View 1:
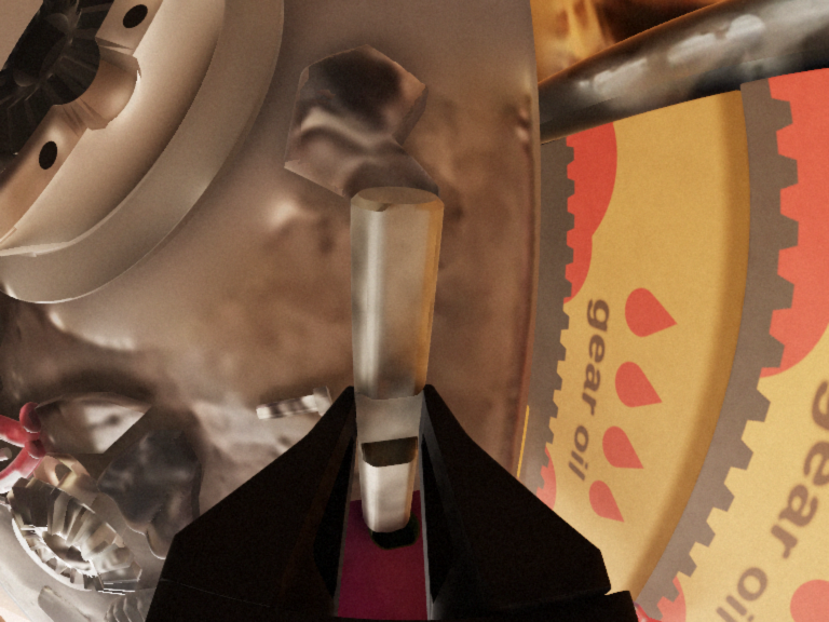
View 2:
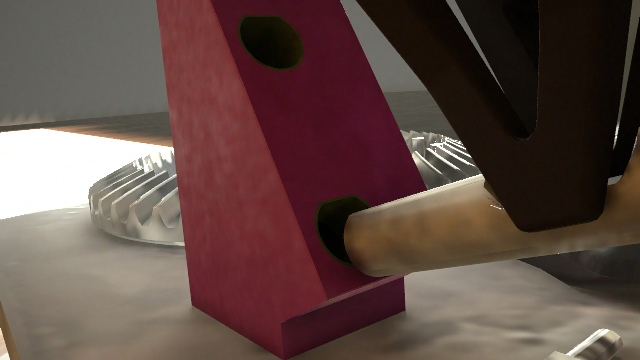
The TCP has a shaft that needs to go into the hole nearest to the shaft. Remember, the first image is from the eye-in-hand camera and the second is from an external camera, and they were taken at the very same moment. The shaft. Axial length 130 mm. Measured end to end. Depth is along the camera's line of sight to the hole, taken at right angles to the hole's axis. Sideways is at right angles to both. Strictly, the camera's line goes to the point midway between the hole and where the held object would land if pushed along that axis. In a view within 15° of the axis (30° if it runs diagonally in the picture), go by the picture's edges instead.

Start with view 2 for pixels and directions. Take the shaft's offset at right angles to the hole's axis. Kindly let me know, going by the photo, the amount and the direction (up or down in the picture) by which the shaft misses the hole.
Down, 5.9 mm
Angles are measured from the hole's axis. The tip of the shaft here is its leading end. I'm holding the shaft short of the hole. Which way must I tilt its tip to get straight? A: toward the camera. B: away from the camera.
A
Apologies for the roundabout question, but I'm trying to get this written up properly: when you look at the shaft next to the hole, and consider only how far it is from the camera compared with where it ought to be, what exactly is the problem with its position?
It's too far from the camera
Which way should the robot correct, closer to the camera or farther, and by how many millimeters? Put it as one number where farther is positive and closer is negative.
-1.3 mm
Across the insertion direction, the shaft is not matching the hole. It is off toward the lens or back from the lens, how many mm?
Back from the lens, 1.3 mm.
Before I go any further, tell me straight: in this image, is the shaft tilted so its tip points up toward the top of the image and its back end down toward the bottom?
Yes
